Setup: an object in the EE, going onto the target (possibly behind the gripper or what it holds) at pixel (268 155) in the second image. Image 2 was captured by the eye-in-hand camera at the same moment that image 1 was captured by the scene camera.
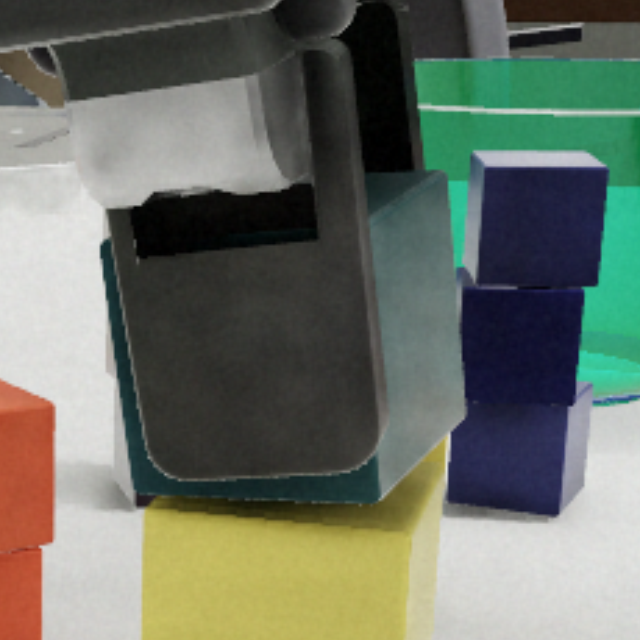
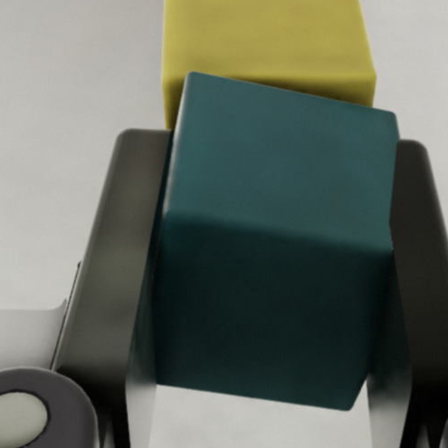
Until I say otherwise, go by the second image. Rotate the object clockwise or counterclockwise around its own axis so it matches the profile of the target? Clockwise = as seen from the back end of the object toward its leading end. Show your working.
Across its leading end, its midline runs from [170, 153] to [366, 189]
Matched to the target, that would run from [169, 169] to [370, 174]
So it's rolled about 12° clockwise
So: counterclockwise
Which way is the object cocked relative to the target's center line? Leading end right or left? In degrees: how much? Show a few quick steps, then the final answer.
Leading end at [270, 171]
20 mm back along its center line: [269, 286]
If it were straight, that would be at [281, 302]
The difference has a component of 11.3 px left
At about 9.16 px/mm, that's 11.3 / 9.16 = 1.2 mm
Its back end leans asin(1.2 / 20) = 3° that way, so its leading end points right
So: right, 3°
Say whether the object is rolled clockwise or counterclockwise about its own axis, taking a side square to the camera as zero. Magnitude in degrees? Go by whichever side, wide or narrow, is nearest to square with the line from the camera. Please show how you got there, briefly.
Across its leading end, its midline runs from [170, 153] to [366, 189]
Square to the camera, that would run from [169, 170] to [370, 173]
So it's rolled about 13° clockwise
So: clockwise, 13°
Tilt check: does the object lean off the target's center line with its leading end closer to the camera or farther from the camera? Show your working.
Leading end at [270, 171]
20 mm back along its center line: [269, 286]
If it were straight, that would be at [281, 302]
The difference has a component of 14.9 px closer to the camera
At about 5.41 px/mm, that's 14.9 / 5.41 = 2.8 mm
Its back end leans asin(2.8 / 20) = 8° that way, so its leading end points farther from the camera
So: farther
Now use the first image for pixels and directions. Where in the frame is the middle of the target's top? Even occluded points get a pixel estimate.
[298, 483]
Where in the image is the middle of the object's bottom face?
[302, 457]
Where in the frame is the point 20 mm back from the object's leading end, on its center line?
[281, 260]
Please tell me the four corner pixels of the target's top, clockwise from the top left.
[202, 440], [447, 460], [412, 534], [139, 508]
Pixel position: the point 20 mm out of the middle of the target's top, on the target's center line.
[308, 285]
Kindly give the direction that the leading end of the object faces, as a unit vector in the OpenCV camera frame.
[0.16, 0.93, 0.34]
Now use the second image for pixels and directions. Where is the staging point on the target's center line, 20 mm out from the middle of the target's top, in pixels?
[279, 281]
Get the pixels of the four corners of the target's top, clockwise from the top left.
[159, 79], [380, 75], [358, 218], [172, 225]
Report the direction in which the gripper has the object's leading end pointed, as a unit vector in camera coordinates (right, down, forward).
[-0.02, -0.63, 0.77]
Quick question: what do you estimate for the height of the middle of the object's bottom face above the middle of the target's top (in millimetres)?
2.7 mm
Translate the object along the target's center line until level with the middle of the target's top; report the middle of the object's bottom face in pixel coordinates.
[269, 156]
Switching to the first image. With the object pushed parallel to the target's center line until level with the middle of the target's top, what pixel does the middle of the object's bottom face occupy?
[300, 483]
